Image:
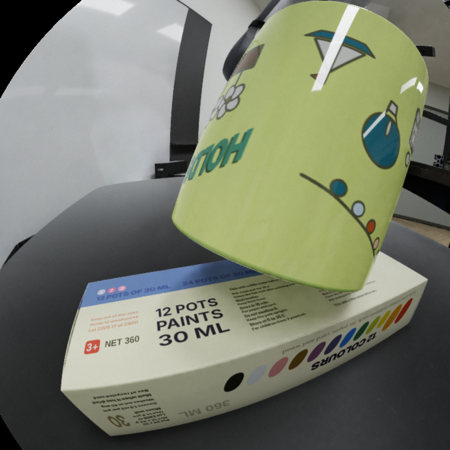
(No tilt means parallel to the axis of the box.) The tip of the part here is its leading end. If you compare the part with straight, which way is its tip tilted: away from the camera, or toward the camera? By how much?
Toward the camera, 14.3 degrees

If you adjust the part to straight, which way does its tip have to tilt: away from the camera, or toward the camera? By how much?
Away from the camera, 14.3 degrees

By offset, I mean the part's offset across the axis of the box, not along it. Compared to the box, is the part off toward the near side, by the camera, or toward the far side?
Toward the near side, 7 mm.

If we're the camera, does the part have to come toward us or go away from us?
away from us

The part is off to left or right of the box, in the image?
Left

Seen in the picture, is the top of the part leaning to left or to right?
right

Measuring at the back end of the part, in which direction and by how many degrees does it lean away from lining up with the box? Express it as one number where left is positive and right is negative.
-15.6°
